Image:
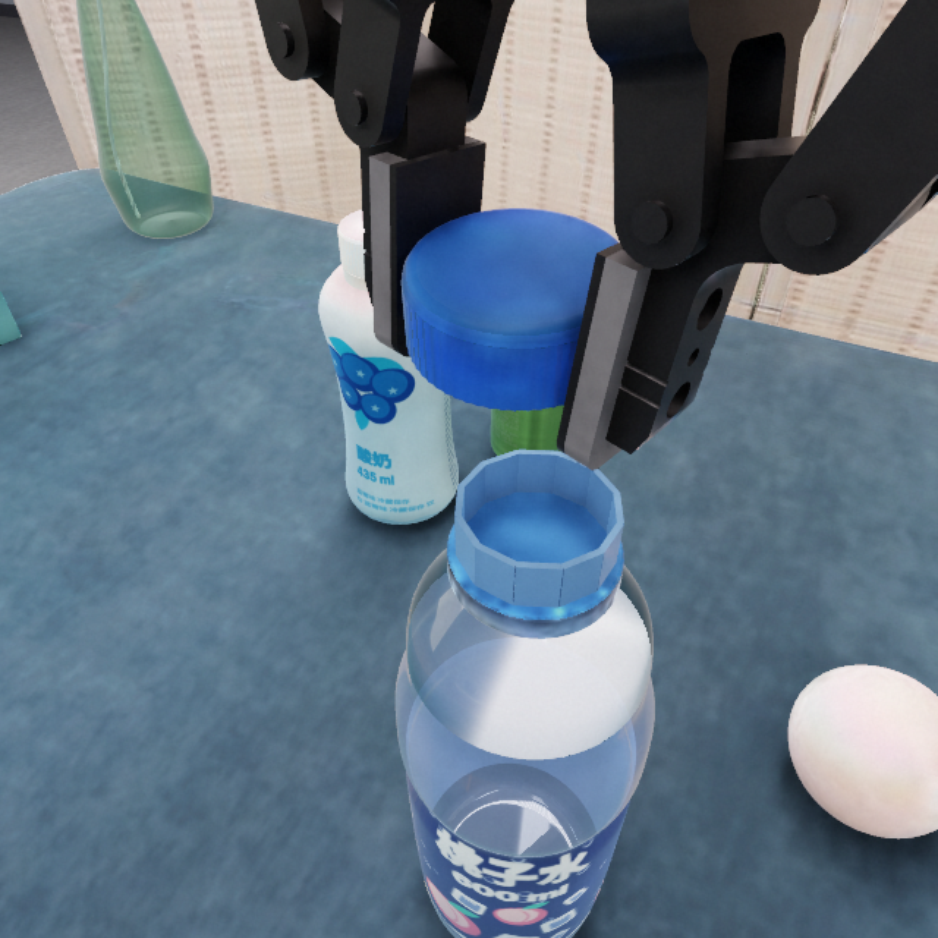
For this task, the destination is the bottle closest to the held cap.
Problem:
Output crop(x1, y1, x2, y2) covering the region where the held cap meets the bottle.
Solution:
crop(140, 50, 720, 630)
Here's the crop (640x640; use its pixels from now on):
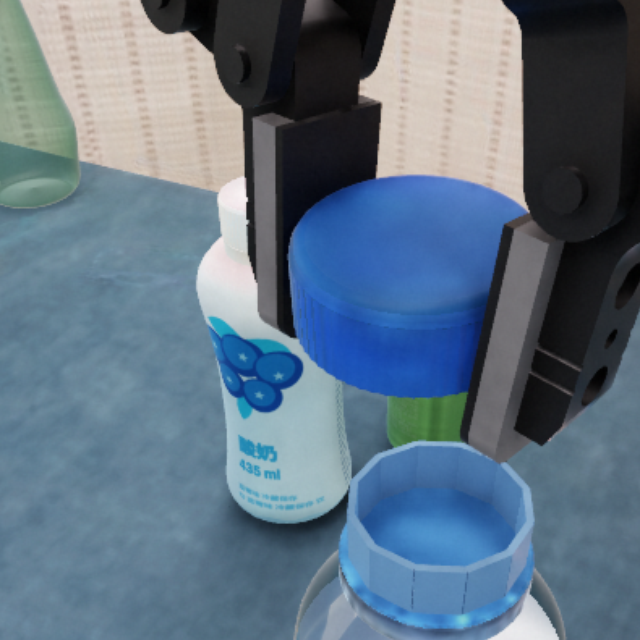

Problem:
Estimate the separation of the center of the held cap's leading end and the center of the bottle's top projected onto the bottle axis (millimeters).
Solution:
32.5 mm

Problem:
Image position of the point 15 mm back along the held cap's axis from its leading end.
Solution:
[418, 236]

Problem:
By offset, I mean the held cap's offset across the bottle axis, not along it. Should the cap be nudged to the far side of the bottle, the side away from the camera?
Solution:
No

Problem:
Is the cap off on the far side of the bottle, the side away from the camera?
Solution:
Yes

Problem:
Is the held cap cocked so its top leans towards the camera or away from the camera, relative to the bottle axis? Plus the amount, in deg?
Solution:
Towards, 6°

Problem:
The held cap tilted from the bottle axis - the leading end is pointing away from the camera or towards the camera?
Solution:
Away

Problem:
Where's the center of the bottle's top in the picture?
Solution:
[440, 500]

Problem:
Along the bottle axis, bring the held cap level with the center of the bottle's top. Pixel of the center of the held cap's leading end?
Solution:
[408, 460]

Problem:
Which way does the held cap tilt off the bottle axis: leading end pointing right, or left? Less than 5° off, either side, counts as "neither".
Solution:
neither
